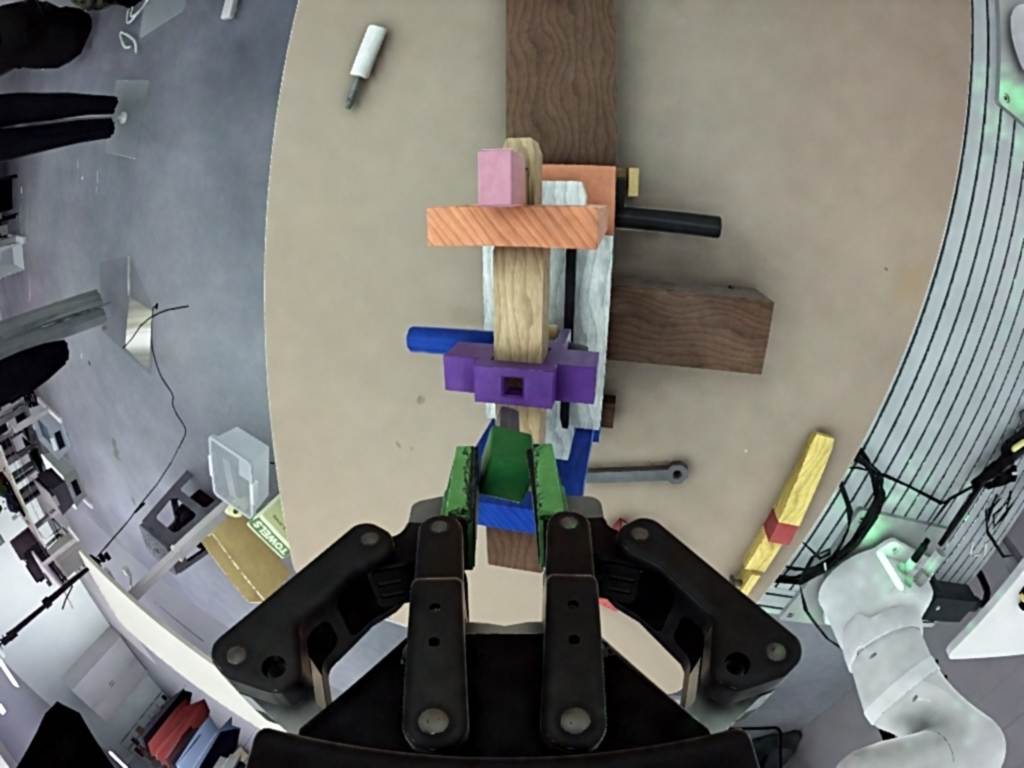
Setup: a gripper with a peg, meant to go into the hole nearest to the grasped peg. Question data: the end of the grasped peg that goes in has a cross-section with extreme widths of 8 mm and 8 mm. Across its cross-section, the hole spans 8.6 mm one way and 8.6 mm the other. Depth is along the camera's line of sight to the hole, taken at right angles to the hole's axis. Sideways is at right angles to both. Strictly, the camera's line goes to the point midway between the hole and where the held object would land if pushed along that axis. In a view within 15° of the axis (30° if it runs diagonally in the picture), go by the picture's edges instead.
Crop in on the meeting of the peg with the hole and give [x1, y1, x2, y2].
[440, 350, 550, 460]
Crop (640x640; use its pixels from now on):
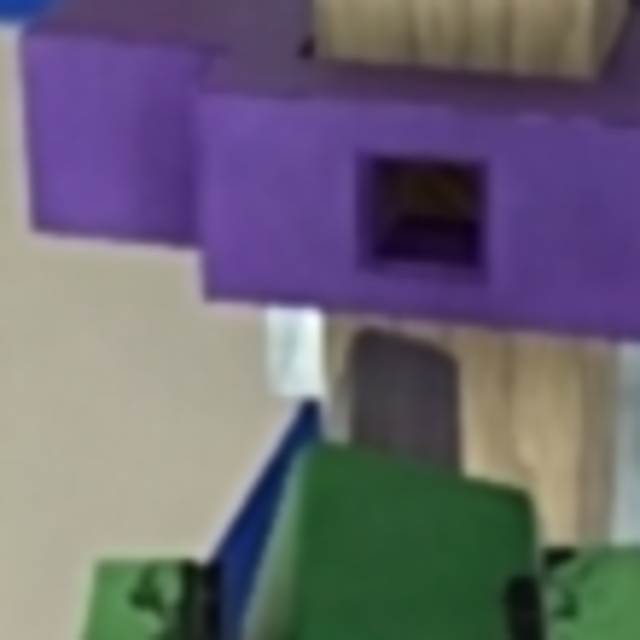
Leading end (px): [391, 361]
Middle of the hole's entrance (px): [422, 217]
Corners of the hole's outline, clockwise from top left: [361, 155], [482, 165], [482, 278], [363, 266]
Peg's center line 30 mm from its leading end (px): [390, 573]
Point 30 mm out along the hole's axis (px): [316, 397]
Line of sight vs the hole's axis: 27°
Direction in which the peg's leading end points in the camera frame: [-0.01, -0.40, 0.92]
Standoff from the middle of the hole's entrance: 0.9 cm
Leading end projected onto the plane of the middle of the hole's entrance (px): [420, 306]
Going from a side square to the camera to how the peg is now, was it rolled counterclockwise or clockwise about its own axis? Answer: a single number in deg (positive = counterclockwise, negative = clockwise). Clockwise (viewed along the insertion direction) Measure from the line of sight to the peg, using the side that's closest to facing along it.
-16
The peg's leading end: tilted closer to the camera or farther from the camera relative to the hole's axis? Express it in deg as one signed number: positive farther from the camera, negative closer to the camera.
7
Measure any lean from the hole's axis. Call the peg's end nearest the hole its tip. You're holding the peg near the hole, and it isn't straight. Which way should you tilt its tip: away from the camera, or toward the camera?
toward
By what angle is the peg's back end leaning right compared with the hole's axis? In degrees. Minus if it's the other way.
12
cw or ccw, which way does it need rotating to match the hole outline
ccw
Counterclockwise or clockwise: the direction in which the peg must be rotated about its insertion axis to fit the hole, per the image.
counterclockwise
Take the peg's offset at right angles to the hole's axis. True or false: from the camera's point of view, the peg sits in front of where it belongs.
False
